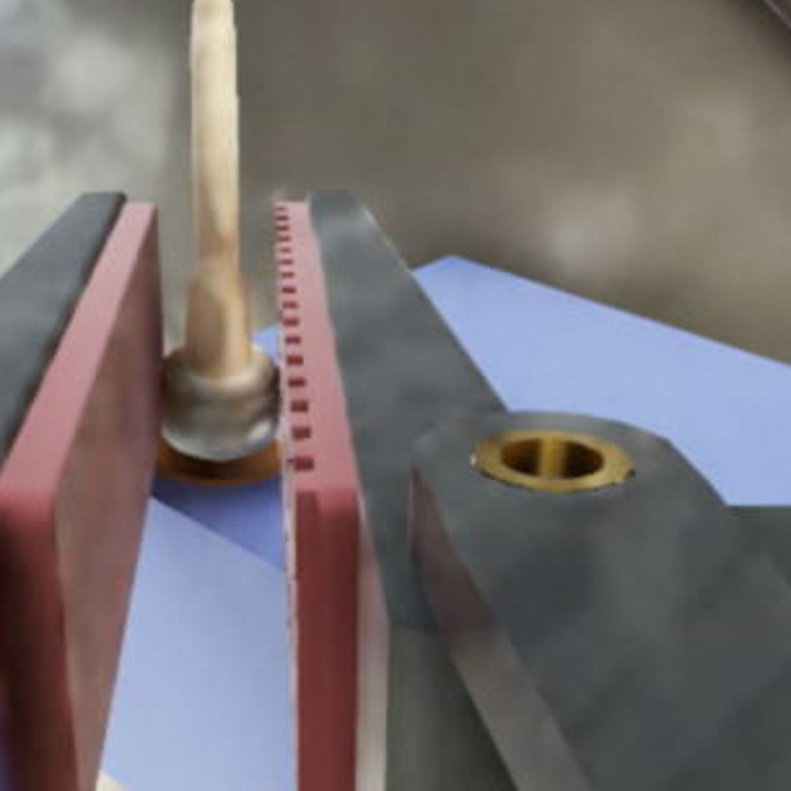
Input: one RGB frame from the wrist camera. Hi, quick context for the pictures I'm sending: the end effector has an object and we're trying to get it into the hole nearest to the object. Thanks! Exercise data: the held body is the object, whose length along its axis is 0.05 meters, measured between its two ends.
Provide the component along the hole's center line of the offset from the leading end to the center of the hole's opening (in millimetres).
3.9
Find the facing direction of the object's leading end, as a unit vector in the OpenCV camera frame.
[-0.01, 0.76, 0.65]
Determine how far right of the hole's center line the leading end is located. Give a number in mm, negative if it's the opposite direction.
+0.4
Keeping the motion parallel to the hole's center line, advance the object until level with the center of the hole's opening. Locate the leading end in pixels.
(219, 472)
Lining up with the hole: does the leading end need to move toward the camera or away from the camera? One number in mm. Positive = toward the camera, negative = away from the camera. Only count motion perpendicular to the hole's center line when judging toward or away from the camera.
-4.9
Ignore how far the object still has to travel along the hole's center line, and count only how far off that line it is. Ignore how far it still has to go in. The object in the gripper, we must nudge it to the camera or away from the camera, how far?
Away from the camera, 4.9 mm.
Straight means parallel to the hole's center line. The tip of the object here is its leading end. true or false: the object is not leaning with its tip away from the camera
false
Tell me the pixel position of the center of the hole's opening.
(216, 449)
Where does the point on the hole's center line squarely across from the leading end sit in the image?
(216, 417)
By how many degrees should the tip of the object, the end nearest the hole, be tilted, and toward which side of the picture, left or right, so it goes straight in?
2° to the left
